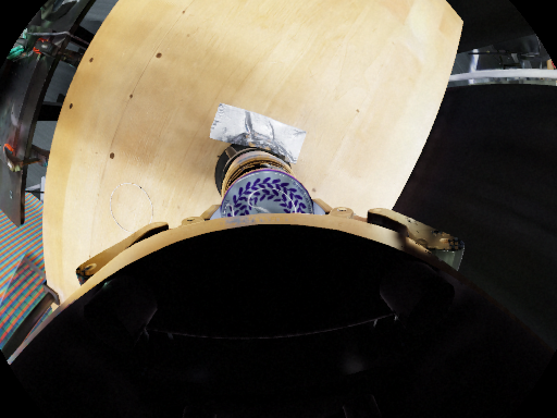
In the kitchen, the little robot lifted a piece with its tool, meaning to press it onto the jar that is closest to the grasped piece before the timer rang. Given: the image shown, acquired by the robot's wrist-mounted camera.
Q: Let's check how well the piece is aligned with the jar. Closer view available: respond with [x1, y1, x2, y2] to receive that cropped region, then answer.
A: [170, 90, 350, 270]
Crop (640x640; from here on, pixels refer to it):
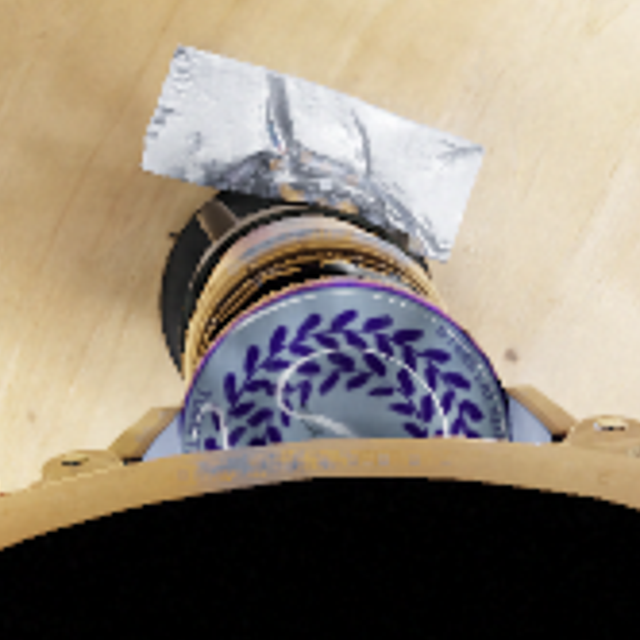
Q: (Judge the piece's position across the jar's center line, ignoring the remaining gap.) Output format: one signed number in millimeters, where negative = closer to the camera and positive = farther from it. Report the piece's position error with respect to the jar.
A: 4.7
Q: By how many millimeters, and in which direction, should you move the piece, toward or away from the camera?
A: 4.7 mm toward the camera
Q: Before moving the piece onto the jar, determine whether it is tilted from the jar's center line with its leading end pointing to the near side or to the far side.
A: Far side
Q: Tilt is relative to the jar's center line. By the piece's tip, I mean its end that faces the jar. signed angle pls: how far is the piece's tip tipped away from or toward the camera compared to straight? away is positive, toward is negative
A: +10°
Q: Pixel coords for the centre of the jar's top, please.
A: (334, 403)
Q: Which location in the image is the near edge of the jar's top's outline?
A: (290, 269)
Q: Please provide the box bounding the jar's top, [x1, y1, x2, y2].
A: [196, 264, 467, 528]
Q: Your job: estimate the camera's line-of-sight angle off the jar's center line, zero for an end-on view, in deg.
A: 17°
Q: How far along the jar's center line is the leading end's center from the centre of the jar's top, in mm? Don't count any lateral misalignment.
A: Unclear from this far: roughly 10 to 27 mm. A closer look would help.
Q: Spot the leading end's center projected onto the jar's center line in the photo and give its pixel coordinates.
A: (341, 425)
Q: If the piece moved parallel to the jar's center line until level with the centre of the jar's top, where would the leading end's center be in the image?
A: (337, 424)
